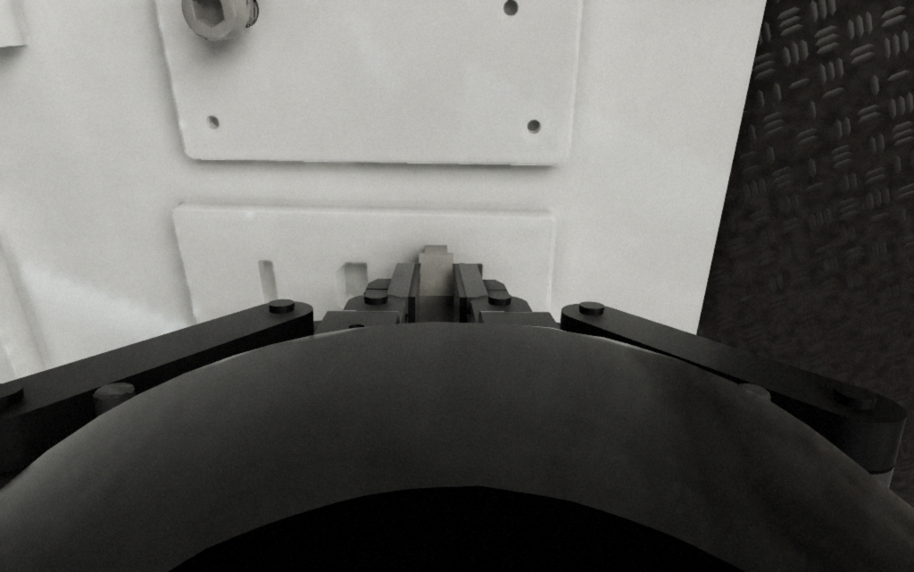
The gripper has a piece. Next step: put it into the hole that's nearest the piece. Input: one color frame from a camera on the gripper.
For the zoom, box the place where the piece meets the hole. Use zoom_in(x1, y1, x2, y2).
zoom_in(350, 190, 510, 350)
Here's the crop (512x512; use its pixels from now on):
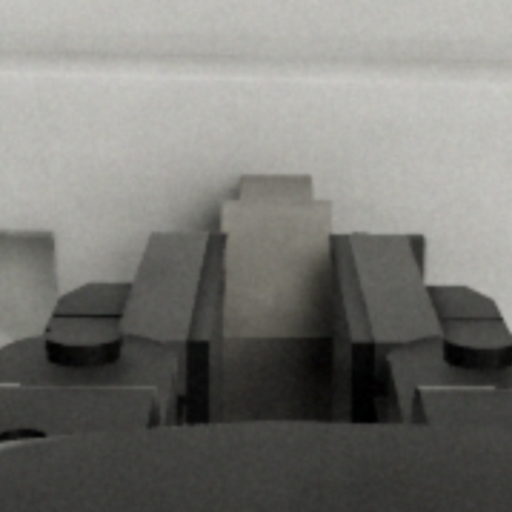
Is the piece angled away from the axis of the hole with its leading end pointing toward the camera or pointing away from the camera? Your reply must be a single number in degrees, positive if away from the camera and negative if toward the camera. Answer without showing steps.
1
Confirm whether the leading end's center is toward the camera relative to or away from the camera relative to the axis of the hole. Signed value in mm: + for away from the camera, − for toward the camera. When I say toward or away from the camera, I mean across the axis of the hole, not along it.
-5.3
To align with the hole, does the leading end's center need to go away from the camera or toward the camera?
away
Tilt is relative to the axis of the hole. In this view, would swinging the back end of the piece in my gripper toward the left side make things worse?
No
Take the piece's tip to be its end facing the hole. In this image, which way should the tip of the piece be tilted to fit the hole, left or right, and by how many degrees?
Right, 6 degrees
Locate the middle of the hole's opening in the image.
(384, 325)
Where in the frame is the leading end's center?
(276, 264)
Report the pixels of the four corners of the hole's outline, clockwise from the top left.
(346, 233), (425, 235), (421, 414), (345, 411)
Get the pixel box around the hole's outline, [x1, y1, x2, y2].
[345, 233, 425, 414]
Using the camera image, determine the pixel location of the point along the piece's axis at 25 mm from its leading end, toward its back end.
(278, 386)
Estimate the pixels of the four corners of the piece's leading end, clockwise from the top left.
(239, 175), (312, 175), (310, 350), (241, 350)
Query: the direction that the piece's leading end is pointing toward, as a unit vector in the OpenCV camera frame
[-0.04, -0.43, 0.90]
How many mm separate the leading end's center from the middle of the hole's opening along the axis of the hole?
1.1 mm
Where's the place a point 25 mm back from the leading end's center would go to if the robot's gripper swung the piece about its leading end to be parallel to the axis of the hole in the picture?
(248, 388)
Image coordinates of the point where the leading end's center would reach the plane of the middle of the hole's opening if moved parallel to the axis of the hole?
(277, 259)
